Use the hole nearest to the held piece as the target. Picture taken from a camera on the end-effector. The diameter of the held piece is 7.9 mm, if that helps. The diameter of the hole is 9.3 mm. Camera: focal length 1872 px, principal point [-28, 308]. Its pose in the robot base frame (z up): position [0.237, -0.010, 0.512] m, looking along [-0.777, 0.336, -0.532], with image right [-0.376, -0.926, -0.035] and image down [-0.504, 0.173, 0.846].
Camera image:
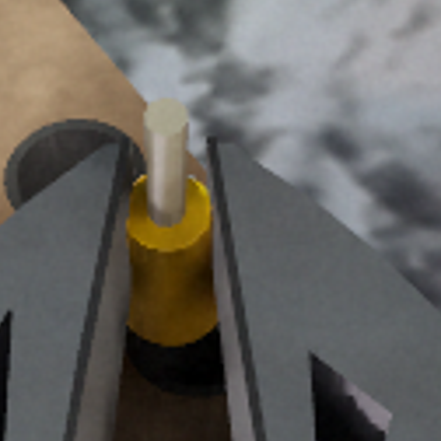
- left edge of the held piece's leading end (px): [117, 299]
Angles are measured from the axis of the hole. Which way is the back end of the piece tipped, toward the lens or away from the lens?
Toward the lens
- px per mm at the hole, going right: 13.7
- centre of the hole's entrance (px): [199, 330]
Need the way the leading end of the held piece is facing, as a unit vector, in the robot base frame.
[-0.95, 0.26, -0.16]
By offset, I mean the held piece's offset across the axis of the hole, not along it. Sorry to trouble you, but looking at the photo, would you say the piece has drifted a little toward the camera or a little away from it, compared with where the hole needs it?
away
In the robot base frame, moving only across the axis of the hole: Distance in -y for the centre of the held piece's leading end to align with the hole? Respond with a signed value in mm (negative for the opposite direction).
2
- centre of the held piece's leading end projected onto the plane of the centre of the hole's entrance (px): [173, 313]
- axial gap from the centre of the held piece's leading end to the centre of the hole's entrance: 2 mm
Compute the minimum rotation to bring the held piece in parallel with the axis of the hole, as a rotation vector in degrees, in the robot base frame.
[2, 9, 0]
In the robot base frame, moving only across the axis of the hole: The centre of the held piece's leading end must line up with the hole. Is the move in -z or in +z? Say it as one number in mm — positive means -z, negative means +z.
-2
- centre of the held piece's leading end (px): [172, 297]
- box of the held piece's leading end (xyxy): [117, 247, 226, 347]
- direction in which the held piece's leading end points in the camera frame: [0.12, 0.39, 0.91]
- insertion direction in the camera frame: [0.12, 0.53, 0.84]
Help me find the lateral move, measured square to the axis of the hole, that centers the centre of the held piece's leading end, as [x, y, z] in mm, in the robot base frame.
[-0.5, -1.8, 1.5]
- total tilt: 9.1°
